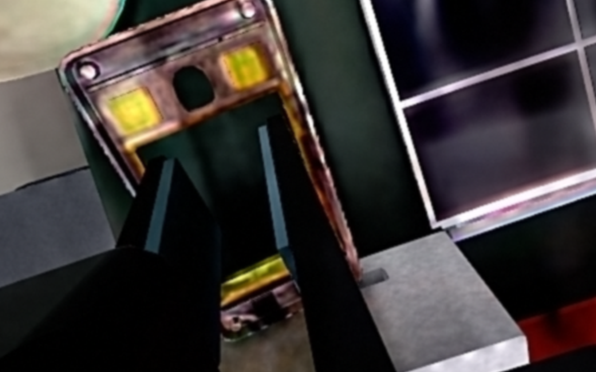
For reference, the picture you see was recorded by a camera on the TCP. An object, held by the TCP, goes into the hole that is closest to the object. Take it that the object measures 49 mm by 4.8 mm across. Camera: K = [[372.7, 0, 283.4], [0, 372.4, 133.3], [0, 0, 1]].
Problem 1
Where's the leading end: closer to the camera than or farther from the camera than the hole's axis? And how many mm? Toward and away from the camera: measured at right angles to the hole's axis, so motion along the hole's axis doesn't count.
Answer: closer, 0.8 mm

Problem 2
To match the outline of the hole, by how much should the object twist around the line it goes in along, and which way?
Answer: Clockwise, 8°.

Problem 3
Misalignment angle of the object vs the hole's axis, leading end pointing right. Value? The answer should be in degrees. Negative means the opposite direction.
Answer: 0

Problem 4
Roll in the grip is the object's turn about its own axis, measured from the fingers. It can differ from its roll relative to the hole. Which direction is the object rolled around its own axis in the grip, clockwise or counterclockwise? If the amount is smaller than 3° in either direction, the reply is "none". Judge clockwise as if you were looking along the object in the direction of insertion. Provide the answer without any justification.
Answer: counterclockwise

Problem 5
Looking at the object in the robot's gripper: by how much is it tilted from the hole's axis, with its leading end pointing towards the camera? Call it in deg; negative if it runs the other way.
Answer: -1

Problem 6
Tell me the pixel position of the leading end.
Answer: (295, 308)

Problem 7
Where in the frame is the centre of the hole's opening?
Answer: (314, 297)

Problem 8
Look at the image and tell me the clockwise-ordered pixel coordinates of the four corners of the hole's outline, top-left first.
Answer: (243, 313), (383, 266), (389, 279), (243, 328)

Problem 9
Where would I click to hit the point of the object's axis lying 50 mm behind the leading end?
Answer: (237, 184)

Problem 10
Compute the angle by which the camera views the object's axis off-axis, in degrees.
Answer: 42°

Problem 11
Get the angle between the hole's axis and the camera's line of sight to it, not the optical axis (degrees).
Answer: 43°

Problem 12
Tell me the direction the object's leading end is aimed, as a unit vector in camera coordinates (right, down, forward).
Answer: [0.32, 0.86, 0.41]

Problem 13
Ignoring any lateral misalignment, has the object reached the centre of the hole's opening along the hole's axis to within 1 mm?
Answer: yes

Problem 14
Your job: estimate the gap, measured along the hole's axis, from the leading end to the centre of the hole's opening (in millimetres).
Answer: 0.5 mm

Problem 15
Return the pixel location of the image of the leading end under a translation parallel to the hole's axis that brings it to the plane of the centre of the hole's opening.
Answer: (295, 309)

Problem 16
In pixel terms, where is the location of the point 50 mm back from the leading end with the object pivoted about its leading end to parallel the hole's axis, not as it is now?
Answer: (235, 184)
